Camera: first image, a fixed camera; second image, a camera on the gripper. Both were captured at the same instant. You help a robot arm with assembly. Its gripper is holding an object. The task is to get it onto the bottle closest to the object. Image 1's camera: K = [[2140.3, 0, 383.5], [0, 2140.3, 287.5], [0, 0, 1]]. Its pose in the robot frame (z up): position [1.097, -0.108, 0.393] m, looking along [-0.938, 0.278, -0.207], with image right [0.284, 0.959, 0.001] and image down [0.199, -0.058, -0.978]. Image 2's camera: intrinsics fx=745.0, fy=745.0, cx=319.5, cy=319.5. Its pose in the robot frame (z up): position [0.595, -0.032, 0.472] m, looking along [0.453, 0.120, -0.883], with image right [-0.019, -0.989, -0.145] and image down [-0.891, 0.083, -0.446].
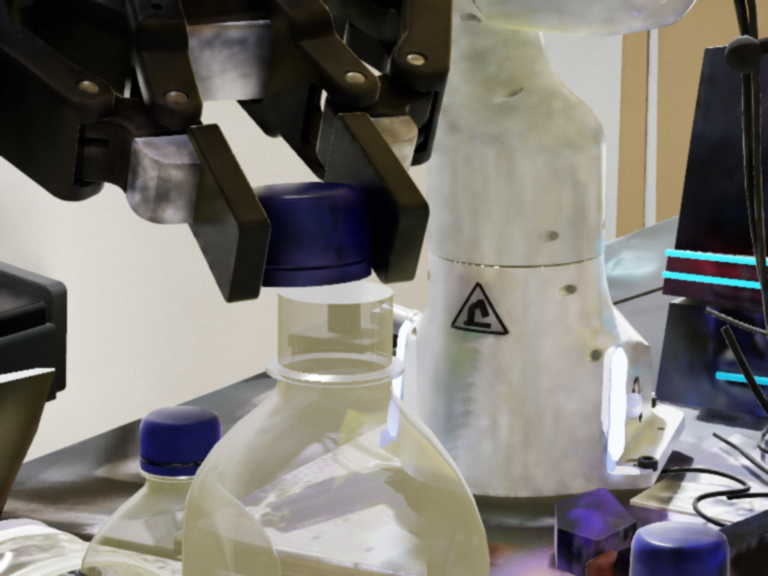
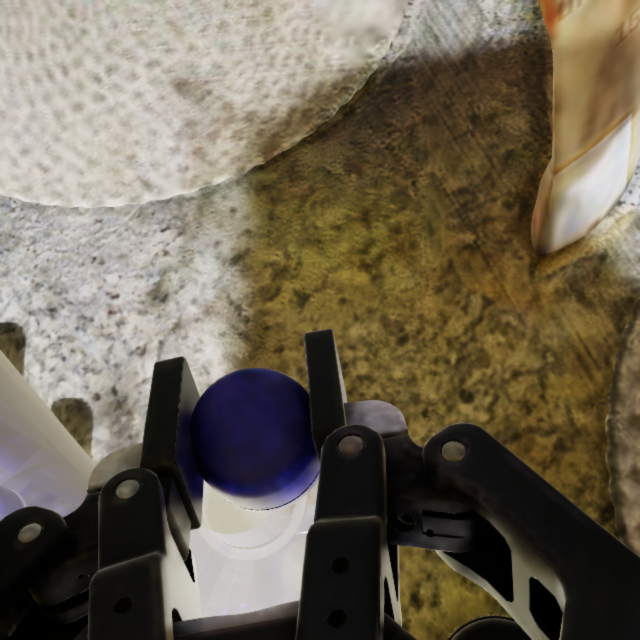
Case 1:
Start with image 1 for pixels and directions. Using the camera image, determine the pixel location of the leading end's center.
(302, 276)

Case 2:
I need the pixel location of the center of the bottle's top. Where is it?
(335, 290)

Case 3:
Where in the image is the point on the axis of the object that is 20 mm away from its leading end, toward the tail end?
(297, 186)

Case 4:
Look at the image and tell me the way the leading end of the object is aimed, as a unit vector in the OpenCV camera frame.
[0.05, 0.99, 0.16]

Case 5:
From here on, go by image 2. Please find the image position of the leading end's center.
(265, 448)

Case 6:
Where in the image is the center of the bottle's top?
(233, 480)

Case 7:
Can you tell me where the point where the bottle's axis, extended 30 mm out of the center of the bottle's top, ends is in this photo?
(198, 444)

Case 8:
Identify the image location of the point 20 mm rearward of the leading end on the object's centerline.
(249, 427)

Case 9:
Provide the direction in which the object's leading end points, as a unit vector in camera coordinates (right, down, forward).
[0.11, 0.40, 0.91]

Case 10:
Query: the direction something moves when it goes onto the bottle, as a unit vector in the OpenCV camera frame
[0.14, 0.45, 0.88]

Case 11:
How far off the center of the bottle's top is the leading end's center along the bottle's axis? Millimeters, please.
5 mm

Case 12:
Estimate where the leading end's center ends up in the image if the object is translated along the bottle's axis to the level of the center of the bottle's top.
(269, 454)

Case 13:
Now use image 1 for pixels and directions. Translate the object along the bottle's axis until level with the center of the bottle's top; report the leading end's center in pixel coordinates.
(302, 298)

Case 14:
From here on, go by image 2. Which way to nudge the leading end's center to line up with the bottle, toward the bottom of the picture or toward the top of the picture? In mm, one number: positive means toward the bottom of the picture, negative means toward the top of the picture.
6

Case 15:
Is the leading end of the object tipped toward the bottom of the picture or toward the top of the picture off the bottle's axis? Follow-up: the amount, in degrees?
up, 3°

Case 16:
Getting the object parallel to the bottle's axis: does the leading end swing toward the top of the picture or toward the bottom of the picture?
down

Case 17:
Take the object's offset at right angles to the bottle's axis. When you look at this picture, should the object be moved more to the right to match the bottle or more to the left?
left

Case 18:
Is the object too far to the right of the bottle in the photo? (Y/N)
Y

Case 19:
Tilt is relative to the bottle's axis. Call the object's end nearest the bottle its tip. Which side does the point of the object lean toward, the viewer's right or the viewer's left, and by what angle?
The viewer's left, 2°

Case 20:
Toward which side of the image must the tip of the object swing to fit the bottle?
Right
